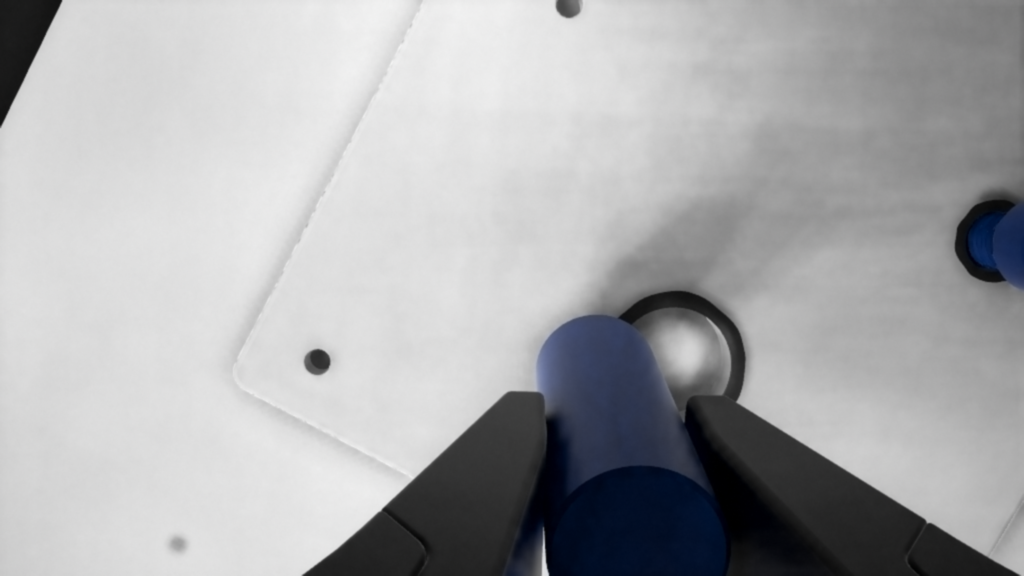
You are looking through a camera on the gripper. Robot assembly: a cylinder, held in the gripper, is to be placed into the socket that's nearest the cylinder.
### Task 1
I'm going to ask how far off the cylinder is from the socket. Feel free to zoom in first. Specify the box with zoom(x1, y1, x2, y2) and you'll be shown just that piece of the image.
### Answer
zoom(370, 156, 790, 576)
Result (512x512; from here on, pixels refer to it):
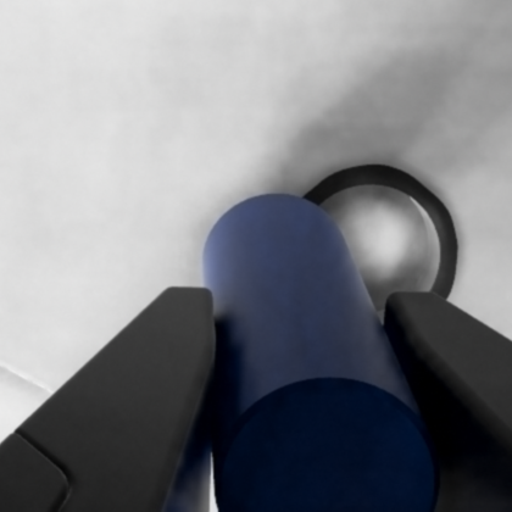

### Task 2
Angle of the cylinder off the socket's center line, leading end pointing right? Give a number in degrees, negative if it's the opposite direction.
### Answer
0.8

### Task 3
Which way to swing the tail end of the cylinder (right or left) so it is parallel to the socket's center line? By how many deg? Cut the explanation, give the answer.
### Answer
right, 0.8°

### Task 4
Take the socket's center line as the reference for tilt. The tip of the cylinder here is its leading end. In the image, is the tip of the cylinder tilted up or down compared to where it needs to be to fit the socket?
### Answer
up

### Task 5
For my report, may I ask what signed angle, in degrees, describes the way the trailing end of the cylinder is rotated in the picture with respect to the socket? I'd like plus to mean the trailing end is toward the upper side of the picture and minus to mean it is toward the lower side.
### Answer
-8.1°

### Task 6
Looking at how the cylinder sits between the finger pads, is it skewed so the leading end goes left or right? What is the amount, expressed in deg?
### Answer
left, 0.4°

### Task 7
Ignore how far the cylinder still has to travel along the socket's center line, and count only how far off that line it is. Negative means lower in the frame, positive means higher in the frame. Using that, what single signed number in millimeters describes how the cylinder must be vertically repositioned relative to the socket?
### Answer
-0.9 mm

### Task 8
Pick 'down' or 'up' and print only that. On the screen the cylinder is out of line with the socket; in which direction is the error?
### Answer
up
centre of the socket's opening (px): (369, 256)
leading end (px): (274, 262)
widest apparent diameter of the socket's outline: 146 px
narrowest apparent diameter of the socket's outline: 141 px
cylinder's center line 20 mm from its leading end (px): (290, 330)
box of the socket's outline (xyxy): [296, 184, 441, 328]
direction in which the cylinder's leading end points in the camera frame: [0.01, -0.24, 0.97]

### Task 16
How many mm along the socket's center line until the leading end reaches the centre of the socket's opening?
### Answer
Unclear when looking along the axis: about 0 to 11 mm. A look from the side would settle it.
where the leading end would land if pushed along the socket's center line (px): (267, 249)
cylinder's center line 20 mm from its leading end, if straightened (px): (294, 301)
